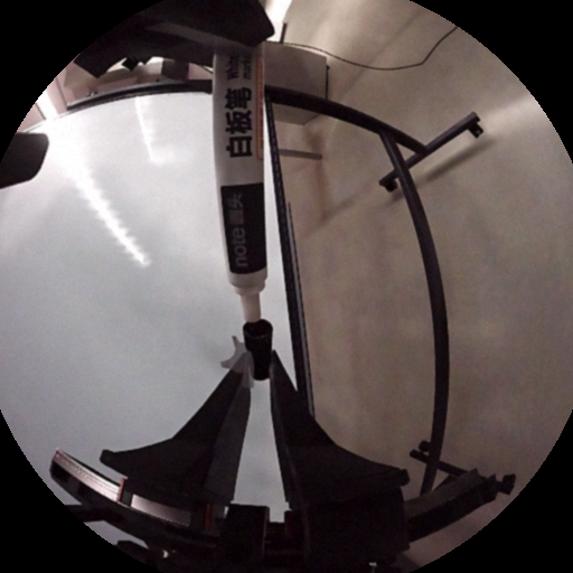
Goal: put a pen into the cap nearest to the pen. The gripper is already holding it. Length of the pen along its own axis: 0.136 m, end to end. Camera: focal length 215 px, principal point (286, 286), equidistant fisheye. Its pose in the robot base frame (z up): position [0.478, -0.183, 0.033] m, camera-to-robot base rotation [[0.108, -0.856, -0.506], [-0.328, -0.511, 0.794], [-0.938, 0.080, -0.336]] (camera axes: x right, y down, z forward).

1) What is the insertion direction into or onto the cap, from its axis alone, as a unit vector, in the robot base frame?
[-1.00, 0.00, -0.06]

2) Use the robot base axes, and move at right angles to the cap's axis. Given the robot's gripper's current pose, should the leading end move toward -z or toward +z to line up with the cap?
-z

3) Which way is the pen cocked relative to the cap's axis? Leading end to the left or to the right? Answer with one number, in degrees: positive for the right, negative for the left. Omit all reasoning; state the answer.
3

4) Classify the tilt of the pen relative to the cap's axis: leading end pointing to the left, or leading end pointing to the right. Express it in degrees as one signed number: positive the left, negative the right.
-3

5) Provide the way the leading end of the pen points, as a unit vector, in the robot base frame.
[-0.99, -0.01, -0.11]

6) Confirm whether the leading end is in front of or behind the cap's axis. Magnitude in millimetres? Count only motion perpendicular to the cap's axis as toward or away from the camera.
in front, 5.0 mm

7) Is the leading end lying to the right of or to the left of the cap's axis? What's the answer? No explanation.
left

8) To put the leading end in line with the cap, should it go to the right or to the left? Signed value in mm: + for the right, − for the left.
1.6
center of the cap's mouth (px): (257, 327)
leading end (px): (254, 330)
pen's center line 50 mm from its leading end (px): (242, 214)
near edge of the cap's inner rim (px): (258, 336)
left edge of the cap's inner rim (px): (245, 328)
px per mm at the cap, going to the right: 2.1
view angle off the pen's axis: 47°
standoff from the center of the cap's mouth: 3.3 mm
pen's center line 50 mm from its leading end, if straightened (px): (250, 213)
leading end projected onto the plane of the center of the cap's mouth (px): (254, 335)
